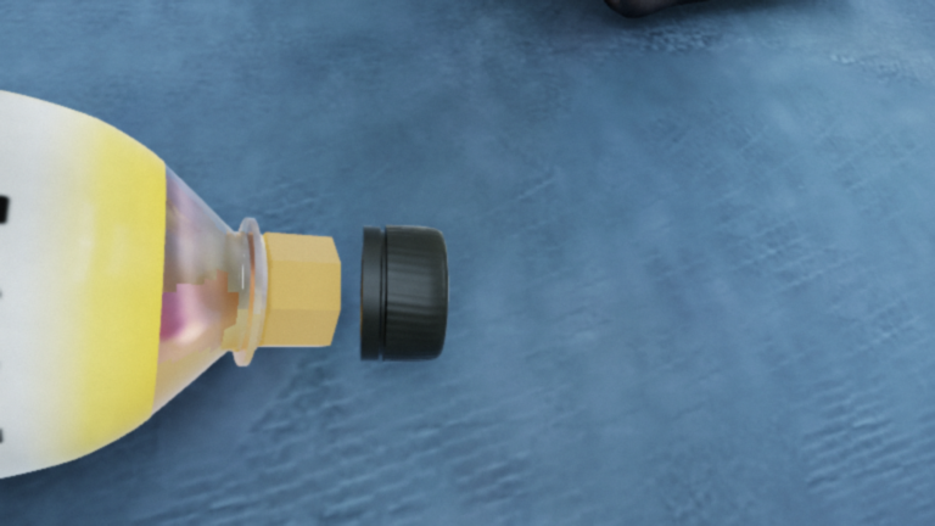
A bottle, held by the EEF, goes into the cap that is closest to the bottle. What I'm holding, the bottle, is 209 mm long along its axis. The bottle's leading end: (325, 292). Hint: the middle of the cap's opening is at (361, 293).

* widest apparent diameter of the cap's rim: 119 px
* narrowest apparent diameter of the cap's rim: 2 px
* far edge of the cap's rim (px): (360, 293)
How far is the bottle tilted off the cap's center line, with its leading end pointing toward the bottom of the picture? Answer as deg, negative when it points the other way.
1
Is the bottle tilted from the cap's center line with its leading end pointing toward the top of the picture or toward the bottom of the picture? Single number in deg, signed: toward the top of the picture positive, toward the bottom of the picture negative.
-1
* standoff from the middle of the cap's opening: 7.5 mm
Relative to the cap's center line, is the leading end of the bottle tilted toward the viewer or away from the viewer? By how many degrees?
away, 18°
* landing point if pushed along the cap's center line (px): (361, 293)
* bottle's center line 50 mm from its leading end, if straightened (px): (69, 290)
